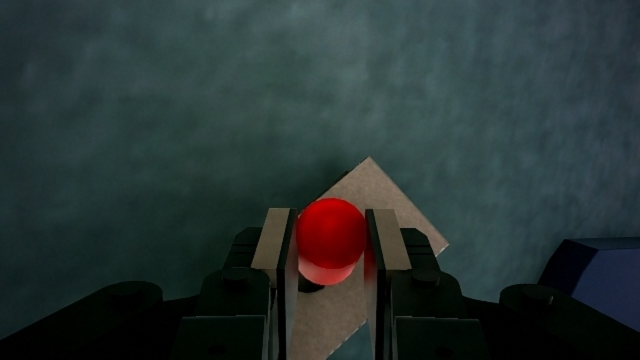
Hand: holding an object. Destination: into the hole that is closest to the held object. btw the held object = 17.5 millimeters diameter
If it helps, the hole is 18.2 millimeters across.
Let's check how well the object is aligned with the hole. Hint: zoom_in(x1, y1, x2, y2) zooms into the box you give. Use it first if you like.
zoom_in(240, 220, 380, 360)
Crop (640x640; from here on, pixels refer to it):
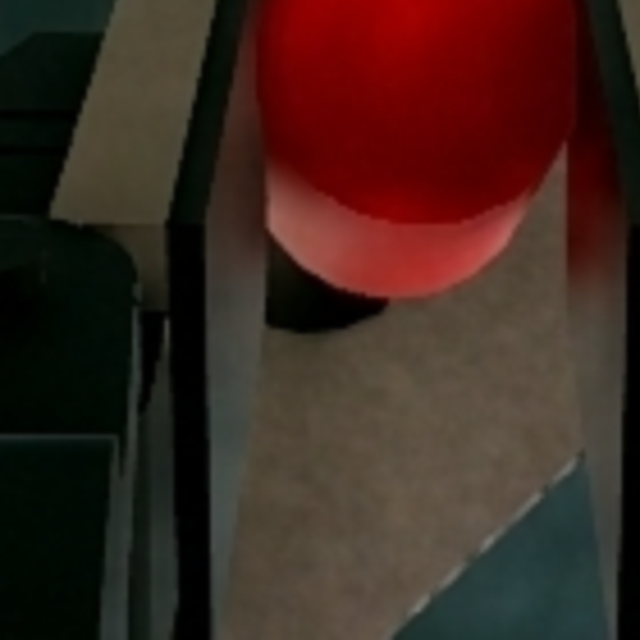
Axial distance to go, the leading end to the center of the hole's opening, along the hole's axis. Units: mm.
Hard to tell when looking along the axis: roughly 17 to 39 mm. A look from the side would settle it.
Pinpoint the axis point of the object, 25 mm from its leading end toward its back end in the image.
x=416, y=69
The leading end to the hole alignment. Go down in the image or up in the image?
up
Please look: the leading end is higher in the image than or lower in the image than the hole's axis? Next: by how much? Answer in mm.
lower, 0.9 mm
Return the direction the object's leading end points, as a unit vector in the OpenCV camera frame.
[-0.05, 0.30, 0.95]
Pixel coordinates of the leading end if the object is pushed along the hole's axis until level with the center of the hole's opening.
x=348, y=214
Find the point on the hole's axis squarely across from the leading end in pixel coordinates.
x=345, y=142
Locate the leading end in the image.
x=390, y=158
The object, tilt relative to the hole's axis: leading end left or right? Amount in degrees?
right, 4 degrees
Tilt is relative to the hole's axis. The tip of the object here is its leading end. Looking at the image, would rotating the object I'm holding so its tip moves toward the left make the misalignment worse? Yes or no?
No
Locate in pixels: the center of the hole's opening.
x=309, y=200
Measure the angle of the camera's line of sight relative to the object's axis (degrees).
11 degrees
